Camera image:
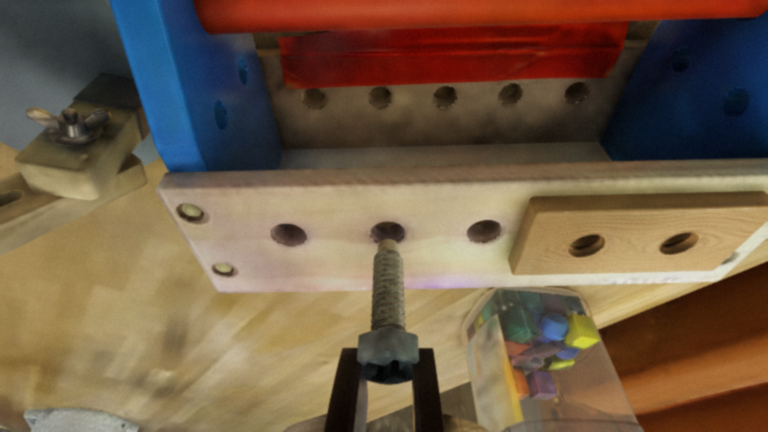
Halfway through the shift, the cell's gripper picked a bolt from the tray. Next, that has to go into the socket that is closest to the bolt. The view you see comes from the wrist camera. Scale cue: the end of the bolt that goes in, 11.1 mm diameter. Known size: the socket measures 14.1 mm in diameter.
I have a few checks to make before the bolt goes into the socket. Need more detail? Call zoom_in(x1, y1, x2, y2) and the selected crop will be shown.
zoom_in(310, 190, 450, 330)
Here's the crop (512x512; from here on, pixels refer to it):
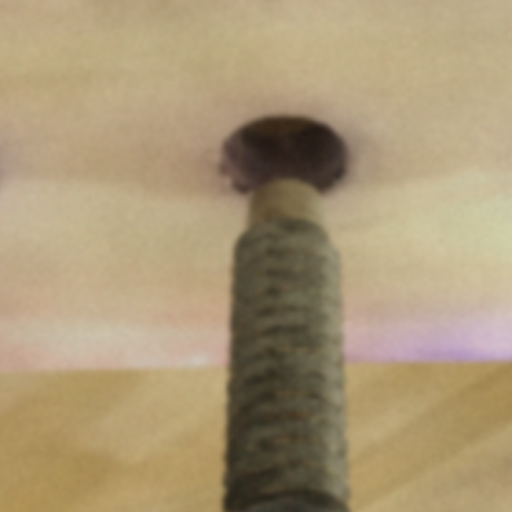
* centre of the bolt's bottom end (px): x=286, y=202
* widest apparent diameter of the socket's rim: 125 px
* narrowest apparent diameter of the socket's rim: 81 px
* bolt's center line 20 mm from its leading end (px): x=285, y=353
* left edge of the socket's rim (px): x=220, y=161
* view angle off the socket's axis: 49°
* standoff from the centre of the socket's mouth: 7 mm
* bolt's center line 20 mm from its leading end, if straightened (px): x=291, y=361
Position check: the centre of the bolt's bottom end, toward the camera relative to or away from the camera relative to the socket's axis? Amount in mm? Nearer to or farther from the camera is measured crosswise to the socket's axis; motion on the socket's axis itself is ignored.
2 mm toward
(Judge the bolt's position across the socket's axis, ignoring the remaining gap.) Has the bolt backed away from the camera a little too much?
No
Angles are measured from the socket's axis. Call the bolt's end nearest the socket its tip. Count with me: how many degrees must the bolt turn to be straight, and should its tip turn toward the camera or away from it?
4 degrees, toward the camera.
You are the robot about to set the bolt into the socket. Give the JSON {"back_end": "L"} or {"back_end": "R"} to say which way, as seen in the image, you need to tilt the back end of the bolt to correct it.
{"back_end": "R"}
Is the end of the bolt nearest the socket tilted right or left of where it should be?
right
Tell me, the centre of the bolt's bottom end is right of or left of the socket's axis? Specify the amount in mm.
0 mm
